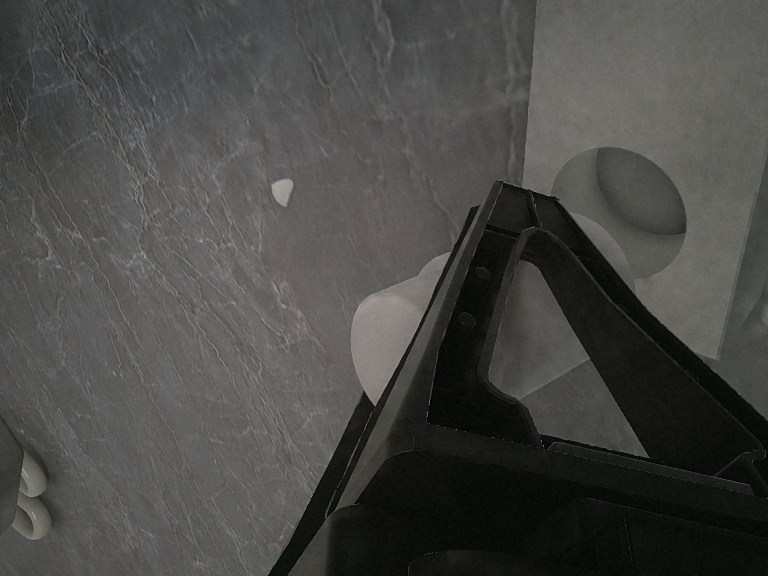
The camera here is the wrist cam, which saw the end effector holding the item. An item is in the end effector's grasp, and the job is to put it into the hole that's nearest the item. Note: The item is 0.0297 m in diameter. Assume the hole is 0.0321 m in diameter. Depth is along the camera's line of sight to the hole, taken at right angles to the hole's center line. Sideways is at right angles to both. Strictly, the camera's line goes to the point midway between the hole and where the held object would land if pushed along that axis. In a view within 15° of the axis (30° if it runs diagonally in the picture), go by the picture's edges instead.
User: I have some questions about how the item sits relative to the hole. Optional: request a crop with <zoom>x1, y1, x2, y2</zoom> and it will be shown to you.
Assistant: <zoom>408, 80, 768, 440</zoom>
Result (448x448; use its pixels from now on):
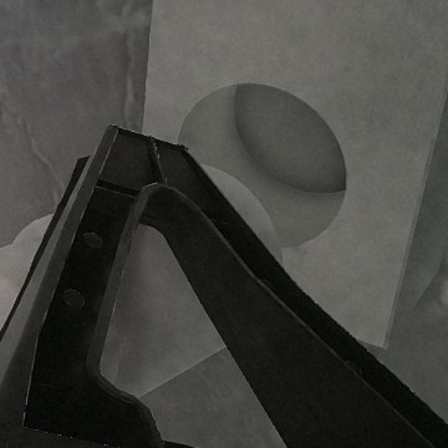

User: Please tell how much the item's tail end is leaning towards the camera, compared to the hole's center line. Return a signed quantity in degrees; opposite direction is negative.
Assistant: -1

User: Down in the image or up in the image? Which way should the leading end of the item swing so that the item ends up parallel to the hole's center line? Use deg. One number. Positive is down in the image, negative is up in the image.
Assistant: -12

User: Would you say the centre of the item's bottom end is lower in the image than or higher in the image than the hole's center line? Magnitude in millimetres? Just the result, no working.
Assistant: 4.1 mm lower
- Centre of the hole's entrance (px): (257, 168)
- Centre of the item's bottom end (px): (210, 248)
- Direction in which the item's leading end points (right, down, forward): [0.73, -0.29, 0.62]

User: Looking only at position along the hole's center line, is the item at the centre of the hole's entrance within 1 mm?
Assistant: No
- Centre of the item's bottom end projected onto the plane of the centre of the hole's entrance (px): (273, 185)
